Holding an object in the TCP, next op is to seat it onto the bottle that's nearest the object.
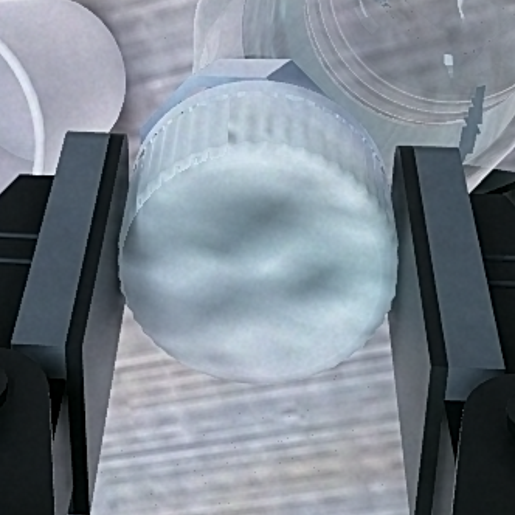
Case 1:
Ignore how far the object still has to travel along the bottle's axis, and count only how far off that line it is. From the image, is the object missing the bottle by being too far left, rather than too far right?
No
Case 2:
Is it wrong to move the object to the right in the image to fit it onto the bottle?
Yes
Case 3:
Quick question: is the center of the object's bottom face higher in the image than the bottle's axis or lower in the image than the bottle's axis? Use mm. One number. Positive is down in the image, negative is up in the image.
0.5
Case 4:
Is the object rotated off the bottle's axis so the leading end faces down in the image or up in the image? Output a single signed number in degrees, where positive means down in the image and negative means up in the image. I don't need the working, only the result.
-15
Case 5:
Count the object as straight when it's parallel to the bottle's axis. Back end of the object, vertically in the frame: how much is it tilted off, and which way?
15°, down
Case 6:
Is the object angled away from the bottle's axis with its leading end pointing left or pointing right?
Left
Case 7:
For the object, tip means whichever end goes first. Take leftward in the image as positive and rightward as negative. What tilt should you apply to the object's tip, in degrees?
-14°
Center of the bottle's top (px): (231, 171)
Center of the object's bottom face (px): (259, 195)
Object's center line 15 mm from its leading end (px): (257, 265)
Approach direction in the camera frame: [0.32, -0.11, 0.94]
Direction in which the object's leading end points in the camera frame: [0.07, -0.37, 0.93]
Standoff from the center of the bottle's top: 7.8 mm
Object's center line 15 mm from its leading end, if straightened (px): (223, 230)
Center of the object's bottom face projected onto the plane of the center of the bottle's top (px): (274, 178)
